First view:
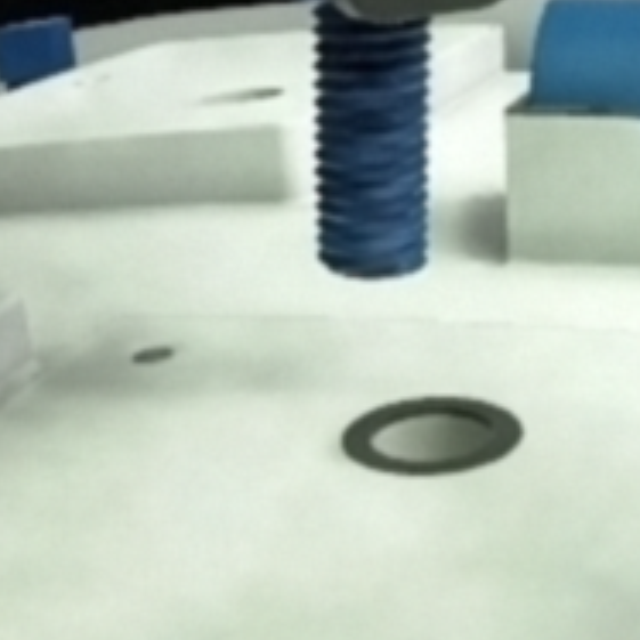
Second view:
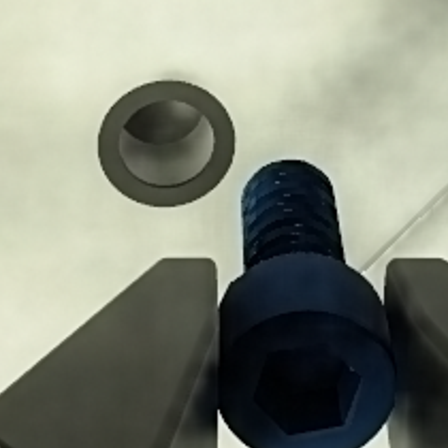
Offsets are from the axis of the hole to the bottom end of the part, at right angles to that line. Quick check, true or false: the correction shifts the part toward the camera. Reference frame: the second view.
True
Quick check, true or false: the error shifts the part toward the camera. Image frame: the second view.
False
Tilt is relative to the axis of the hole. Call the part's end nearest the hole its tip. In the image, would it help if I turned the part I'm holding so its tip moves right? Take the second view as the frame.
No
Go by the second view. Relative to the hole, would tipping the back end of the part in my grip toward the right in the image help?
Yes
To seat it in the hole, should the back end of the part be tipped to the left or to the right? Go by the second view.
right
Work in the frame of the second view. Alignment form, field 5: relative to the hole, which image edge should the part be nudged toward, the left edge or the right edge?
Left edge
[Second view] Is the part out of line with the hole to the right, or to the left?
right
